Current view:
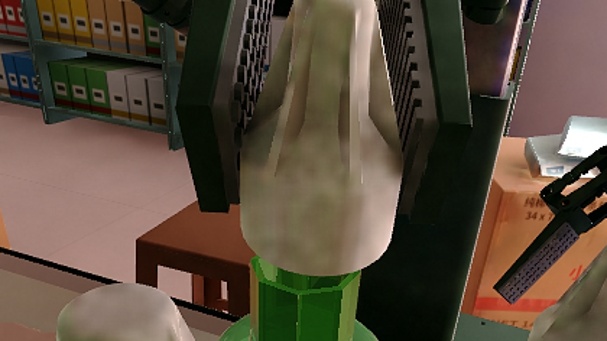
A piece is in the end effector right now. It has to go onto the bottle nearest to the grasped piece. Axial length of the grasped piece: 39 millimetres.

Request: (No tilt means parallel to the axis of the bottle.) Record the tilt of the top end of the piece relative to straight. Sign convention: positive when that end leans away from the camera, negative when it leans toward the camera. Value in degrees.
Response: -14°
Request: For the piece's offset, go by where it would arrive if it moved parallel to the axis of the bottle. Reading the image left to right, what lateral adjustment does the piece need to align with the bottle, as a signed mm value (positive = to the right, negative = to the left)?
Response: -2 mm
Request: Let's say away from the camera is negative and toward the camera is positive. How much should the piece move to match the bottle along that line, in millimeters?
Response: -3 mm
